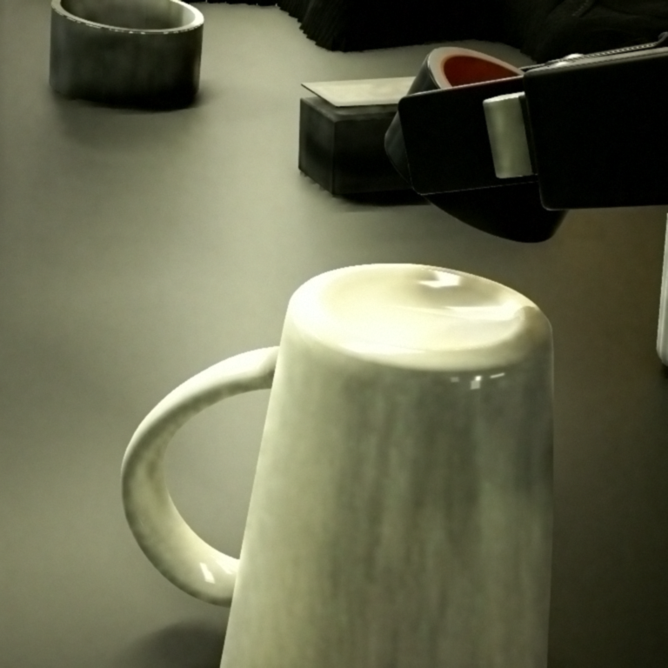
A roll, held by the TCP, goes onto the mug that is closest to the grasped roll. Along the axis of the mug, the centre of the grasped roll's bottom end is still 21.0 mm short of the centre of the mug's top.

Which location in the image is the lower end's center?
(470, 182)
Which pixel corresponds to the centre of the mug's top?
(421, 304)
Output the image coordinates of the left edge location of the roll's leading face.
(382, 138)
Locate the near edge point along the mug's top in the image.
(414, 354)
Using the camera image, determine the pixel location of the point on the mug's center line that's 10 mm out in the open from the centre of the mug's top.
(425, 263)
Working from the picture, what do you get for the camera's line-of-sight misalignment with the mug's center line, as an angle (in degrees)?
67 degrees
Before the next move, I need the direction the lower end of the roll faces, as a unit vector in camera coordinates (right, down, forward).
[-0.44, 0.75, 0.49]
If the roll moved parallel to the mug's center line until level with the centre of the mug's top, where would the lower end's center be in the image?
(460, 265)
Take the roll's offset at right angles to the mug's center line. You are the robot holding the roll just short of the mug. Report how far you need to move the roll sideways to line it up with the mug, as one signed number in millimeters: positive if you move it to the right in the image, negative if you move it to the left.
-8.1 mm
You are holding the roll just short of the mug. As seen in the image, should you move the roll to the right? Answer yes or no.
No
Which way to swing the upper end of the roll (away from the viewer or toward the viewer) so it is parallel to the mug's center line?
Away
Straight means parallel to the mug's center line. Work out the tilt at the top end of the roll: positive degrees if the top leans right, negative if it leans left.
+22°
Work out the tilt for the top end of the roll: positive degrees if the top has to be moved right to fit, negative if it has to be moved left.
-22°
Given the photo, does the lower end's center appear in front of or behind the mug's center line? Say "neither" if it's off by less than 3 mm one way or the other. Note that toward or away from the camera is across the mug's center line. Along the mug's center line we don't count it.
Behind
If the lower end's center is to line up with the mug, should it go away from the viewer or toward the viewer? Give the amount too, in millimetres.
Toward, 27.5 mm
